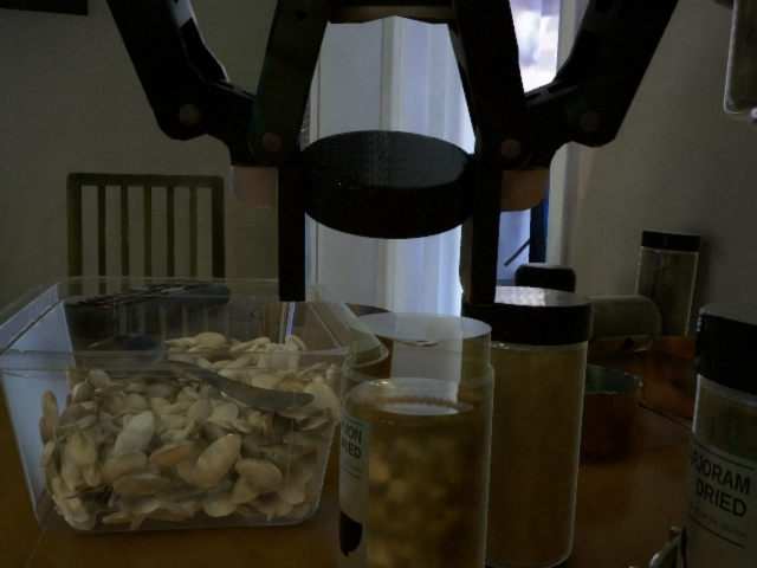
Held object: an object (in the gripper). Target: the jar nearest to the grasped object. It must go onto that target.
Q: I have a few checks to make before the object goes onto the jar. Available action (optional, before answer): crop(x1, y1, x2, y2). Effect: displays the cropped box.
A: crop(250, 50, 620, 420)
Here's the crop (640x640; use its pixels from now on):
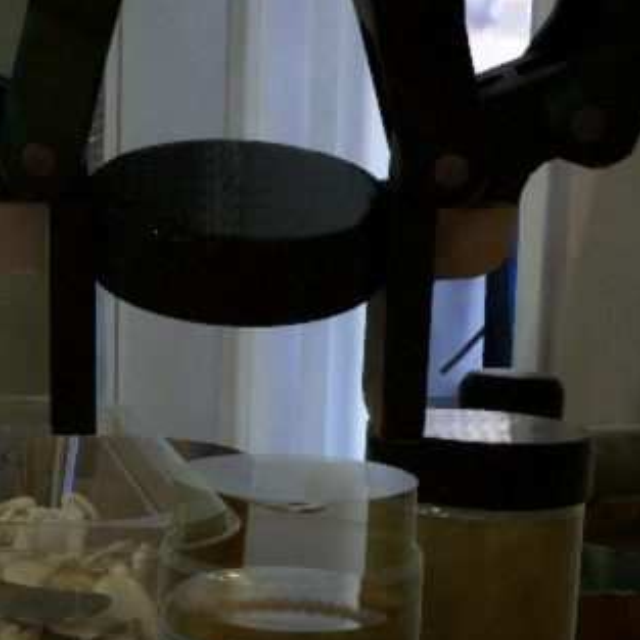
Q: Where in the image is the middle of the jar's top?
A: [294, 474]
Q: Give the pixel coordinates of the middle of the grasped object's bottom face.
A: [235, 264]
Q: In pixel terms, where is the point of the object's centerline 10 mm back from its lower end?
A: [239, 201]
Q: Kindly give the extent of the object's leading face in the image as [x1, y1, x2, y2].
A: [88, 211, 383, 328]
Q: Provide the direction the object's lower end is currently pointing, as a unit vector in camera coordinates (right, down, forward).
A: [-0.05, 0.88, 0.48]
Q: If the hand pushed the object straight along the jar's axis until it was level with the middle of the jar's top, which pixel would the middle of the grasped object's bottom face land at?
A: [227, 483]
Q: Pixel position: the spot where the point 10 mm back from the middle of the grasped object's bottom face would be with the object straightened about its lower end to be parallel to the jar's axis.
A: [238, 197]
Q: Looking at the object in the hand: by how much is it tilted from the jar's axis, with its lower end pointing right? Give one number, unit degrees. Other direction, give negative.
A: -1.3
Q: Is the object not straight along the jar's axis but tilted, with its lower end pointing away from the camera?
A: Yes
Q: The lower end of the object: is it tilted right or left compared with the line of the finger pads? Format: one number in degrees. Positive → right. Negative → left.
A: -1.7
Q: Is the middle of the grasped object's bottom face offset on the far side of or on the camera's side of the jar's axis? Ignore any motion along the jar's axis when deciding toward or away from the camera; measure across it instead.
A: Camera's side
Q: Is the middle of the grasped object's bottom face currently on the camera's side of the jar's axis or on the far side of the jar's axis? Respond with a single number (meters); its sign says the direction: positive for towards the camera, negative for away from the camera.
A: 0.010
